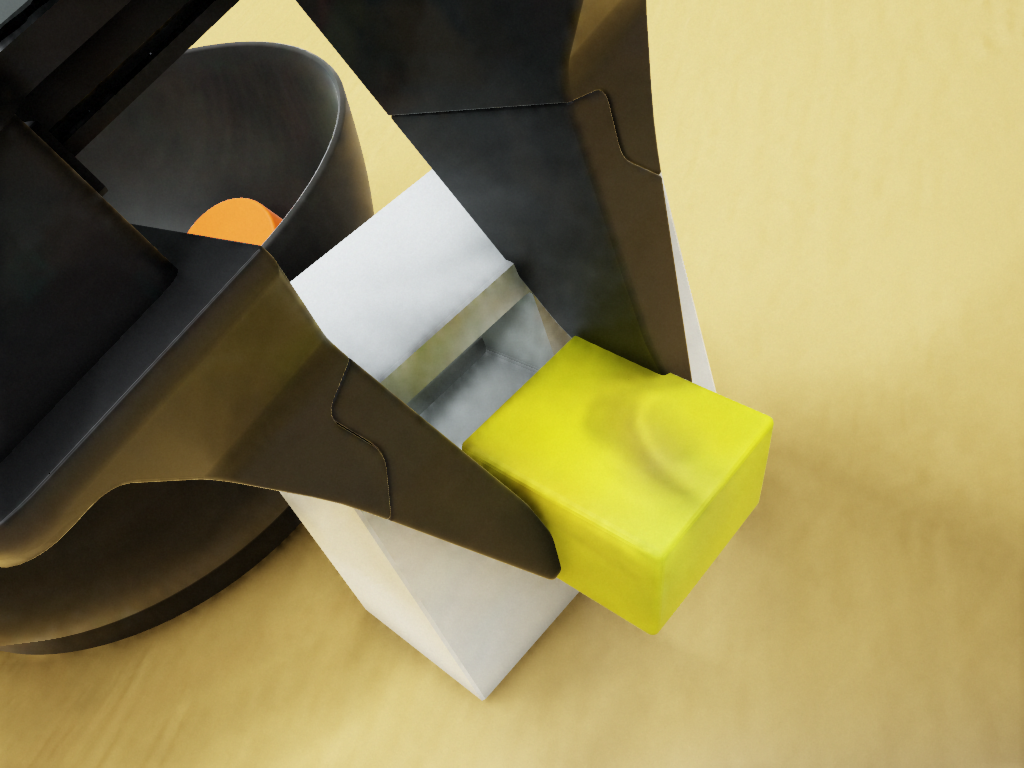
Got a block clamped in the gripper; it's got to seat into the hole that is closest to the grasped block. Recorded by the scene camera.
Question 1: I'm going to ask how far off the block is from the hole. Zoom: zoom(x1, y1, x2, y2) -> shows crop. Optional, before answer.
zoom(350, 180, 840, 670)
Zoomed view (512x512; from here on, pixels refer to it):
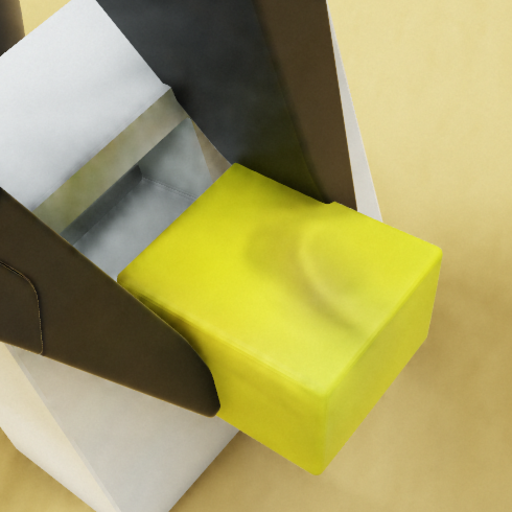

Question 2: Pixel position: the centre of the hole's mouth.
[141, 227]

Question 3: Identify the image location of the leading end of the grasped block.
[181, 256]

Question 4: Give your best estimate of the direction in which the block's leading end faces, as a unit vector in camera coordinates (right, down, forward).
[-0.77, -0.39, 0.51]

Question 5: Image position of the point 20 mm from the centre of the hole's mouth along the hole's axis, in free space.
[246, 274]

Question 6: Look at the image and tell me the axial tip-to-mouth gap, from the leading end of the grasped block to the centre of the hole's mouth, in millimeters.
5.7

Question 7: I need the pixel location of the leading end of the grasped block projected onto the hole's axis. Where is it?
[169, 239]

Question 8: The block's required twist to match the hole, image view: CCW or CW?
CCW

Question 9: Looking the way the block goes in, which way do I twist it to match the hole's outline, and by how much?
Counterclockwise, 6°

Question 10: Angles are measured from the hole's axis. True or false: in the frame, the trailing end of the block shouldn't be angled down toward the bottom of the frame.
True

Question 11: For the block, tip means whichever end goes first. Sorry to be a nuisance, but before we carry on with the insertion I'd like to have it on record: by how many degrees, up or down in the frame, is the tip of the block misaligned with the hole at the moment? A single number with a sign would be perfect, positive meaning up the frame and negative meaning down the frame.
+3°

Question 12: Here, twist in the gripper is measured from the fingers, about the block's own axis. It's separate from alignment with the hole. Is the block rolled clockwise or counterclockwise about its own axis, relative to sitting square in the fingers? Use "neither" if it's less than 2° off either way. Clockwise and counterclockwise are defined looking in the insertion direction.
Clockwise

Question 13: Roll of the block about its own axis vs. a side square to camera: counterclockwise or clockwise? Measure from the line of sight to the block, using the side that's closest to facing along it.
Clockwise

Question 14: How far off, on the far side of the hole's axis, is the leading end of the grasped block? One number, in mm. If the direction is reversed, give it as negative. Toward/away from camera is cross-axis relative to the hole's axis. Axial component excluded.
3.8

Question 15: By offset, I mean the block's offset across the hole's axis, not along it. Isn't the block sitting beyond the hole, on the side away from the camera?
Yes

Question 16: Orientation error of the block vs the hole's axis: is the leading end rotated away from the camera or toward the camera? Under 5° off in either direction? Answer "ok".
Toward
